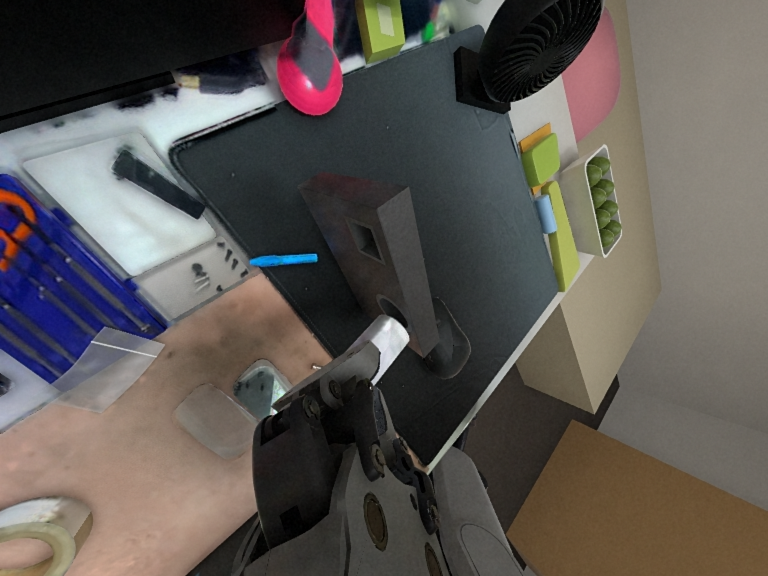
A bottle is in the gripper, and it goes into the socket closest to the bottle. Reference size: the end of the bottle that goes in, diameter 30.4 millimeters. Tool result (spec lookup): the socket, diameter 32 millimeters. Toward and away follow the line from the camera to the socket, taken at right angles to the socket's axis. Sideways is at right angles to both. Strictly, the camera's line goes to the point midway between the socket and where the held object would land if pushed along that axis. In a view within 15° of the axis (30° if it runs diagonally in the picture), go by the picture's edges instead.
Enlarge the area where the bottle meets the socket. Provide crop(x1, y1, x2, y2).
crop(350, 260, 450, 360)
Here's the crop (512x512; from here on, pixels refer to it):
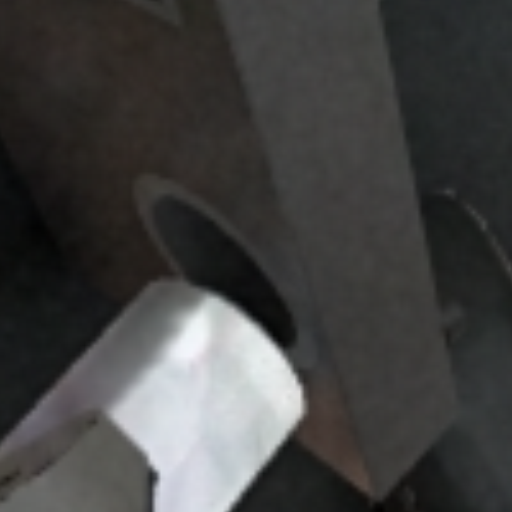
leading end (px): [230, 340]
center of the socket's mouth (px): [221, 273]
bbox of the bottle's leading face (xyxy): [159, 272, 304, 406]
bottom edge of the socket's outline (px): [292, 349]
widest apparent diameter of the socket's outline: 206 px
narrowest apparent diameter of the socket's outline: 62 px
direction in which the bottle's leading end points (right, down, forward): [0.63, -0.62, 0.47]
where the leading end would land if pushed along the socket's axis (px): [259, 313]
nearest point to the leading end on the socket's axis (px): [192, 300]
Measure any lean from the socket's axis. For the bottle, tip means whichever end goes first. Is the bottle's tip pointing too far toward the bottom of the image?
No
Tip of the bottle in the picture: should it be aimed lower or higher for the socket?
lower
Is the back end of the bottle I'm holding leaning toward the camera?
Yes.
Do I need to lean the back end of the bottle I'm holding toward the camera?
No.
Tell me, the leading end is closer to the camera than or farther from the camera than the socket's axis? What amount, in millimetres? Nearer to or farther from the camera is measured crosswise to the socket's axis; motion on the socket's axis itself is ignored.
Hard to tell from this view: somewhere between 7 mm closer and 4 mm farther. A closer look or another angle would help.
